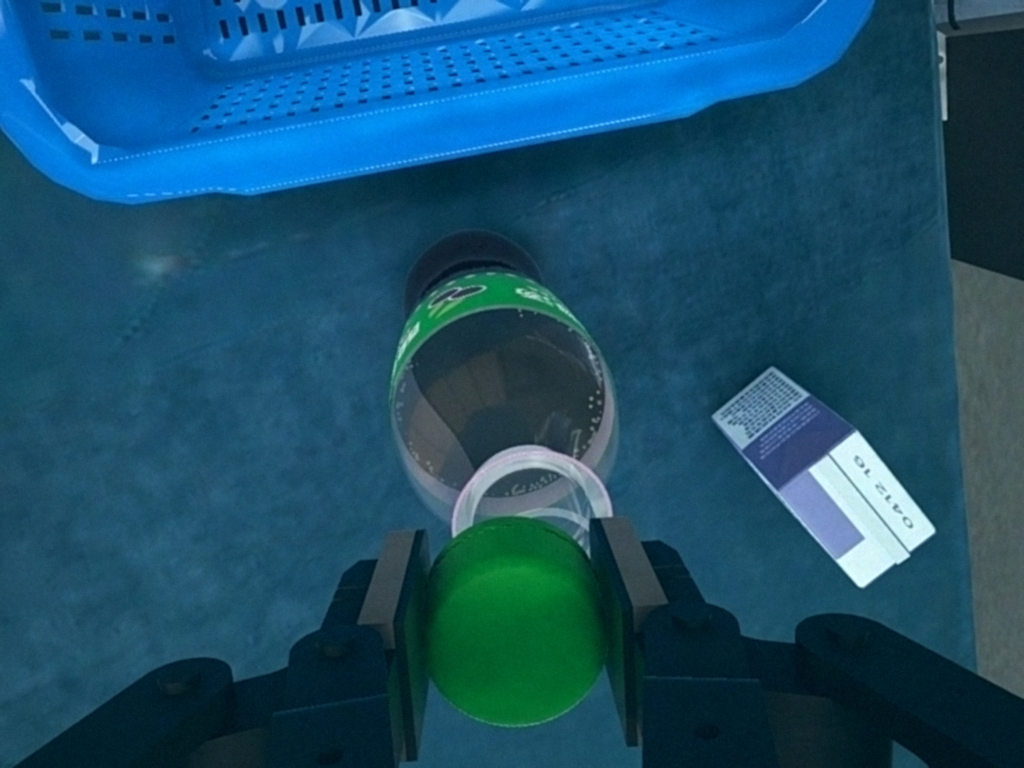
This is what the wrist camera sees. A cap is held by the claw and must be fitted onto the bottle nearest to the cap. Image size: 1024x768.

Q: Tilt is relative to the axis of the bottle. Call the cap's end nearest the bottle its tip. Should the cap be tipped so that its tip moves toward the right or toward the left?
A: Its tip should move toward the left.

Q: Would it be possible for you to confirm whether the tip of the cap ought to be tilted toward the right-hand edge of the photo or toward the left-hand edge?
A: It ought to be tilted toward the left-hand edge.

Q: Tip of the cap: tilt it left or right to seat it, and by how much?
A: Left by 3°

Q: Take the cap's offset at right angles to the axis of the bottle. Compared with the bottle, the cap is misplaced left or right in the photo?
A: Left

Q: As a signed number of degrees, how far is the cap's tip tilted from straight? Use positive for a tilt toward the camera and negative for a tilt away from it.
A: -7°
